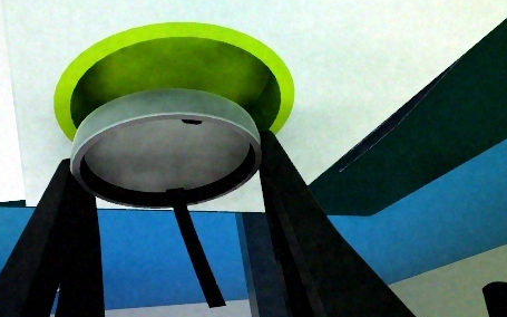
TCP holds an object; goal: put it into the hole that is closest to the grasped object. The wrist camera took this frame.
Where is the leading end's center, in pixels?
[168, 141]
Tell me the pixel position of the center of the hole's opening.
[180, 117]
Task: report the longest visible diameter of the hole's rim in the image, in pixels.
210
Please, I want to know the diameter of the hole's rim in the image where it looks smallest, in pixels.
131
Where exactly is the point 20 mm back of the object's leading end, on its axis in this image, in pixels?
[174, 211]
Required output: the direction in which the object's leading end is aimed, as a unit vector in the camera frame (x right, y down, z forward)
[-0.14, -0.85, 0.51]
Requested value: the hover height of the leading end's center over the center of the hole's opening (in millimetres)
4.2
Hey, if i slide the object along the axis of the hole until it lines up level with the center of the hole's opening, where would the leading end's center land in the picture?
[168, 129]
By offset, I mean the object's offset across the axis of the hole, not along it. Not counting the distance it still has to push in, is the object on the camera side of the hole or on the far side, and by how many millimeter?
On the far side, 4.7 mm.
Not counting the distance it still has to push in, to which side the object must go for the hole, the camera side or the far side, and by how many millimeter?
To the camera side, 4.7 mm.
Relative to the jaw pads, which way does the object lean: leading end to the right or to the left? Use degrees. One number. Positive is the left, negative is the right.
0
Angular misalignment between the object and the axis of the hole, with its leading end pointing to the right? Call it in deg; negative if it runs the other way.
0
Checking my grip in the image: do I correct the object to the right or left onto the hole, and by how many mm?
Right, 3.5 mm
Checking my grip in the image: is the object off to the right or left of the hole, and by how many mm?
Left, 3.5 mm
